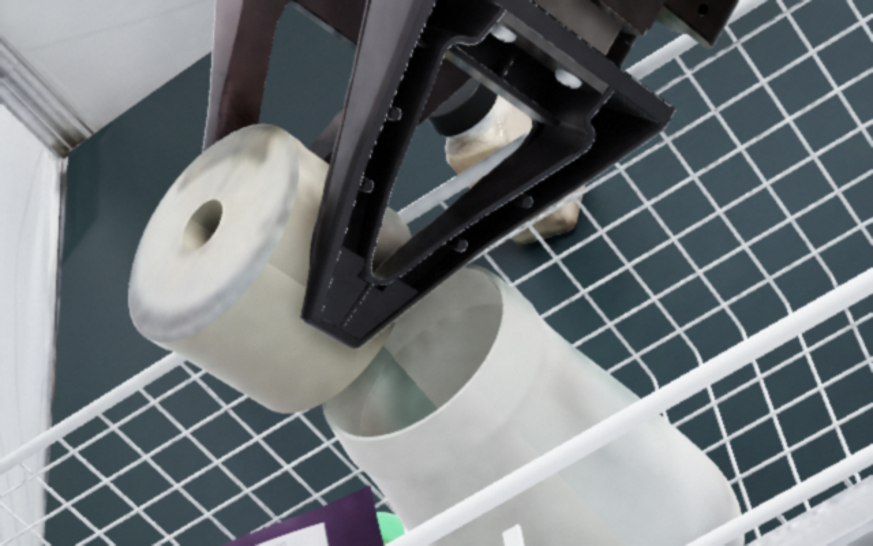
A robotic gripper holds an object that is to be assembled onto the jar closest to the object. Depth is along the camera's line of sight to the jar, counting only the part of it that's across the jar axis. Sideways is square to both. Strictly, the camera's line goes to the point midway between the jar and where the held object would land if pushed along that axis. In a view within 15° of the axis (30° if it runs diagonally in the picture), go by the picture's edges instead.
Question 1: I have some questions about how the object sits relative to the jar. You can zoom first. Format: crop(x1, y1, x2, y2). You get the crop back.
crop(110, 46, 610, 546)
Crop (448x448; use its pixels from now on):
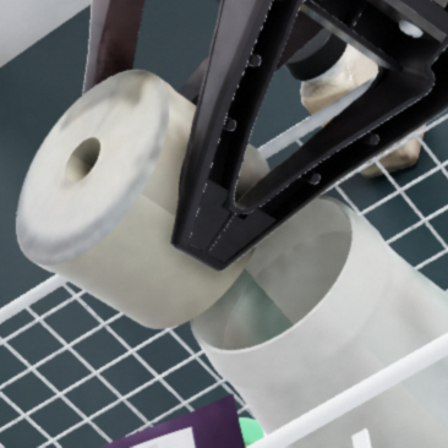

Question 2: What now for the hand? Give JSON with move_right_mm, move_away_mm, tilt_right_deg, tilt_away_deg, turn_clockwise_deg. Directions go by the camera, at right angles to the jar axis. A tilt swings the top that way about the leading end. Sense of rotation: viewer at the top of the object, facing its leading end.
{"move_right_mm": 6.8, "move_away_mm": -24.9, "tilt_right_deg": 11, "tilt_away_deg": 2, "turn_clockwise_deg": 0}
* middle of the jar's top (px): (270, 271)
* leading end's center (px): (195, 234)
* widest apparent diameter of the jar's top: 202 px
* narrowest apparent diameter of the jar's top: 113 px
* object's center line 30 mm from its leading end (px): (102, 173)
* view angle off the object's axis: 57.1 degrees
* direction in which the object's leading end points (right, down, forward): [0.67, 0.47, 0.57]
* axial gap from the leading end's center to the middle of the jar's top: 6 mm
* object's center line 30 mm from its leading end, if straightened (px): (118, 152)
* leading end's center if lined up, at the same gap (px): (256, 256)
